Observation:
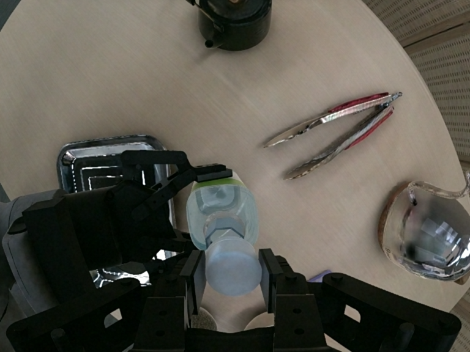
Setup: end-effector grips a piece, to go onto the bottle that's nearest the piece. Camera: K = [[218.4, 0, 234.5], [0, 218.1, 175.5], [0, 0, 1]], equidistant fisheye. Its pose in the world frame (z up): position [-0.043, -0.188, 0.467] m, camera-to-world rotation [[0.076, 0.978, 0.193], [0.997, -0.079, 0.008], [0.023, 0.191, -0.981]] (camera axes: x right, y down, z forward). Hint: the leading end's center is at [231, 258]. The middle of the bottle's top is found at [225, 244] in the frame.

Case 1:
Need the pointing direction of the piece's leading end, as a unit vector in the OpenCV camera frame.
[-0.01, -0.16, 0.99]
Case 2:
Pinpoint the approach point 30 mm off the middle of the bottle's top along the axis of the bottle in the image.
[224, 271]
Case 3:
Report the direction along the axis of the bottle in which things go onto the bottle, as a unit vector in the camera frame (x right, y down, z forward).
[-0.02, -0.19, 0.98]
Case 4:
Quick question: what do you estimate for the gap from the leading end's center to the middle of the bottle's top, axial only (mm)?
11.0 mm
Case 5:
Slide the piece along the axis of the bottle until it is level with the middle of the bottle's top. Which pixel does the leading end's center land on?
[230, 249]
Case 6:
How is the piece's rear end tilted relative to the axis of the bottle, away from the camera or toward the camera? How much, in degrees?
Toward, 1.8°
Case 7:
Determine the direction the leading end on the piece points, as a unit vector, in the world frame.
[0.03, 0.01, -1.00]
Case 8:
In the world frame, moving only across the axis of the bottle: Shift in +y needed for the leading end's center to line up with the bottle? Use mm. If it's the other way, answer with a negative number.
-3.5
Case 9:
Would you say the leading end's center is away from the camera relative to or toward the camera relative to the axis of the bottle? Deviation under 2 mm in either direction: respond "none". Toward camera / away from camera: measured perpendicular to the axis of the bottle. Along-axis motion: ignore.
Away
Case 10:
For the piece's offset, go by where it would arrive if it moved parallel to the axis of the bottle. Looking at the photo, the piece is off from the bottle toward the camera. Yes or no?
No
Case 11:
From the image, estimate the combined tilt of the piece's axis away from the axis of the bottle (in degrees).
1.9°
